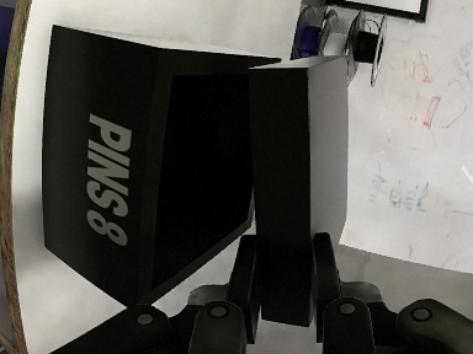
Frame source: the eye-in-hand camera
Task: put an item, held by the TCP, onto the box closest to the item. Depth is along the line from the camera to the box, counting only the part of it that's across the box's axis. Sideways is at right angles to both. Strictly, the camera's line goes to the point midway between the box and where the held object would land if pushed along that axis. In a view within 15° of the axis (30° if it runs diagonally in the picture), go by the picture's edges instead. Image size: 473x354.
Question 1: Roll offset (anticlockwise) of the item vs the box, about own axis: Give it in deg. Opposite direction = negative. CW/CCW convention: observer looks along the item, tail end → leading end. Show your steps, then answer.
Across its leading end, its midline runs from [291, 60] to [295, 258]
Matched to the box, that would run from [293, 60] to [293, 262]
So it's rolled about 4° anticlockwise
Final answer: 4

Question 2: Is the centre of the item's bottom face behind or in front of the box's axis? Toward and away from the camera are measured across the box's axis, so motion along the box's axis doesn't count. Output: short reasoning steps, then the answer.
Leading end at [294, 168], box at [219, 169]
Gap along the axis ≈ 25.1 mm
Pushed straight on, it lands at [245, 154]
Its miss has a component of 19.7 px away from the viewer
Scale that way ≈ 0.89 px/mm
Offset = 19.7 / 0.89 = 22.1 mm
Final answer: behind

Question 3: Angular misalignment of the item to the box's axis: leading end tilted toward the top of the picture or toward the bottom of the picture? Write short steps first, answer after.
Leading end at [294, 168]
10 mm back along its center line: [315, 169]
If it were straight, that would be at [314, 174]
The difference has a component of 4.4 px toward the top of the picture
At about 2.19 px/mm, that's 4.4 / 2.19 = 2.0 mm
Its tail end leans asin(2.0 / 10) = 12° that way, so its leading end points toward the bottom of the picture
Final answer: down

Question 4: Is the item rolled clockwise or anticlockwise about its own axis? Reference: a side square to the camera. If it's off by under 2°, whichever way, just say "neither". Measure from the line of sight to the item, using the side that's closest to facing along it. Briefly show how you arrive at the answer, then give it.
Across its leading end, its midline runs from [291, 60] to [295, 258]
Square to the camera, that would run from [300, 64] to [285, 272]
So it's rolled about 20° anticlockwise
Final answer: anticlockwise
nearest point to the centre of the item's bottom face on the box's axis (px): [273, 187]
